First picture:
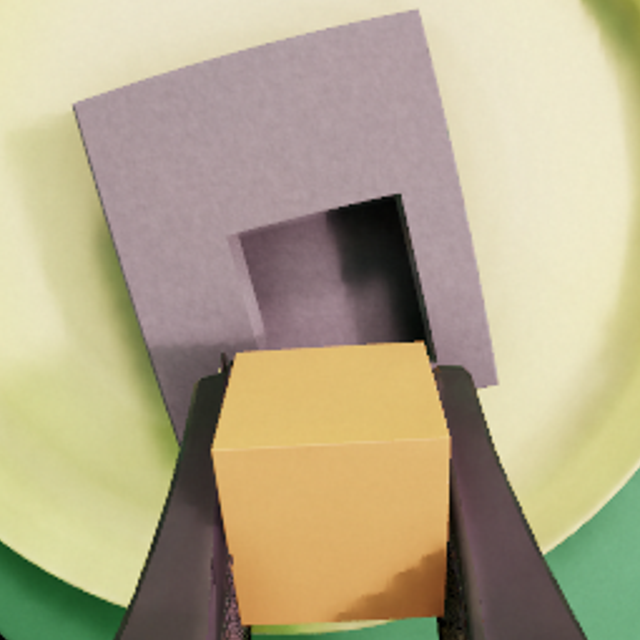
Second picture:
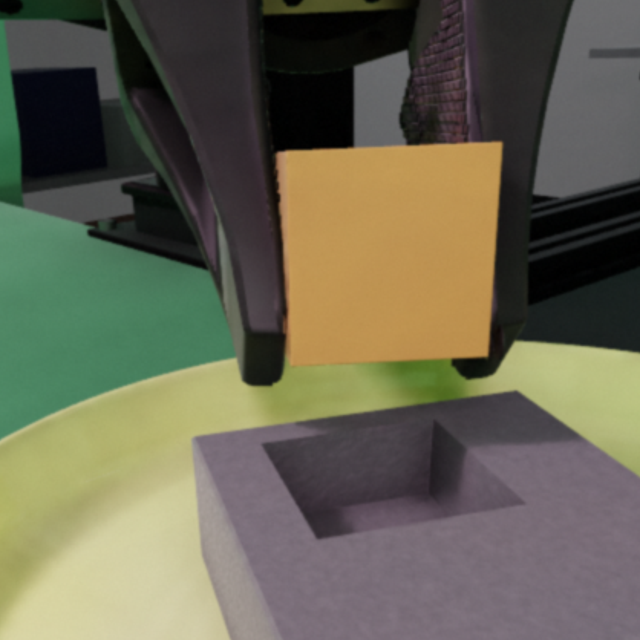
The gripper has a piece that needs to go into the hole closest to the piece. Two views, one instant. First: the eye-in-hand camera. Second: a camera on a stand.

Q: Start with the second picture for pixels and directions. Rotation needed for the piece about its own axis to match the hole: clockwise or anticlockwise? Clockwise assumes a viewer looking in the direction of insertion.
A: anticlockwise

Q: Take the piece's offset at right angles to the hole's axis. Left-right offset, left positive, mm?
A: 2.4 mm

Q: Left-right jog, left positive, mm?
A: -2.4 mm

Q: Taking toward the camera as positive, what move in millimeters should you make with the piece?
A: 18.5 mm

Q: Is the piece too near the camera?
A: No

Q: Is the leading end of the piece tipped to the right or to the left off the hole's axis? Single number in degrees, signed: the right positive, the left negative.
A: 1

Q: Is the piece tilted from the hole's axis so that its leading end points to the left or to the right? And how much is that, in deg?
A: right, 1°

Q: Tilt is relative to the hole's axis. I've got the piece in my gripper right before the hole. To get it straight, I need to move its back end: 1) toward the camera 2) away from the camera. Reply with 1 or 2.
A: 1

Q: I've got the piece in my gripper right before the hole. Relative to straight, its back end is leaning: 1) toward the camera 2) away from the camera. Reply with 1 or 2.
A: 2

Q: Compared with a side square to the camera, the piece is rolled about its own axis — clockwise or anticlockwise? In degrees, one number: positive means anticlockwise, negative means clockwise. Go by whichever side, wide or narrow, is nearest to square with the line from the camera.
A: 11
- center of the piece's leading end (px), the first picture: (335, 430)
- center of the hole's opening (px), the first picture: (334, 299)
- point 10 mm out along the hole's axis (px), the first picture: (335, 313)
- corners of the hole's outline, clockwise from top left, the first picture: (226, 235), (400, 192), (437, 362), (273, 401)
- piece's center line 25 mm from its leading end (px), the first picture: (336, 520)
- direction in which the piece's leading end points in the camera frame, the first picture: [0.02, -0.50, 0.87]
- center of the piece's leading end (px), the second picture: (371, 342)
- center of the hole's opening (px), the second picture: (382, 471)
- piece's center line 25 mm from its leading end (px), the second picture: (373, 180)
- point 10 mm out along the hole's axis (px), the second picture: (384, 411)
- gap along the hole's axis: 14.3 mm
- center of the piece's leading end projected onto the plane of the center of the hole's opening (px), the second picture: (369, 421)
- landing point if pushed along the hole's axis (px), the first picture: (333, 400)
